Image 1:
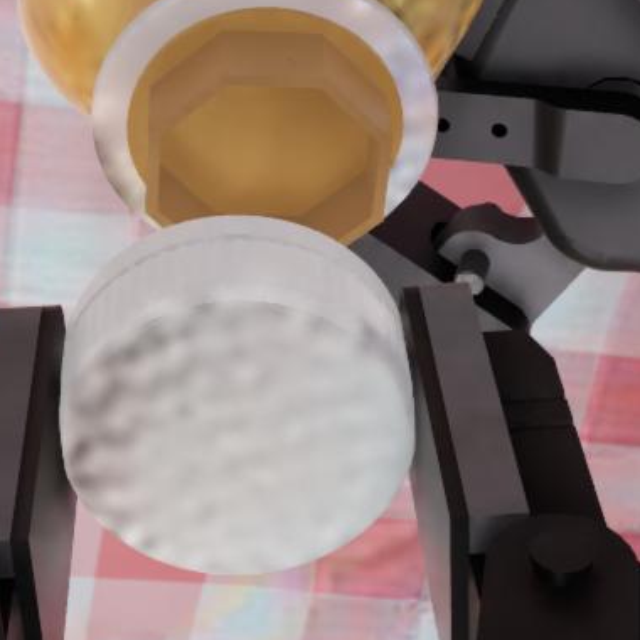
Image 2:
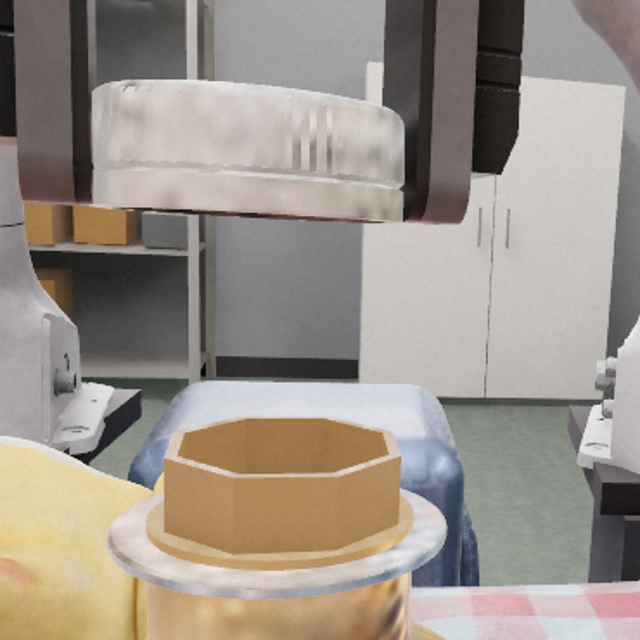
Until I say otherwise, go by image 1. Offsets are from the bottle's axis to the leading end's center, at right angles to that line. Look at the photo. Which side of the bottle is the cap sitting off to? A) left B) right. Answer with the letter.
A

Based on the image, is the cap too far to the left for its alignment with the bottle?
Yes

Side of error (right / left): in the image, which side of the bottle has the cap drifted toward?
Left

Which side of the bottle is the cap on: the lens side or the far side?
the far side

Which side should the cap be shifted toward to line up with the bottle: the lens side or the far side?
the lens side

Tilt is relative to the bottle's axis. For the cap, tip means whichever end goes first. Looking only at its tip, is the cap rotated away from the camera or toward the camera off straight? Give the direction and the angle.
Away from the camera, 6°

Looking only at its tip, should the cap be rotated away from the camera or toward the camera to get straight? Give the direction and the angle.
Toward the camera, 6°
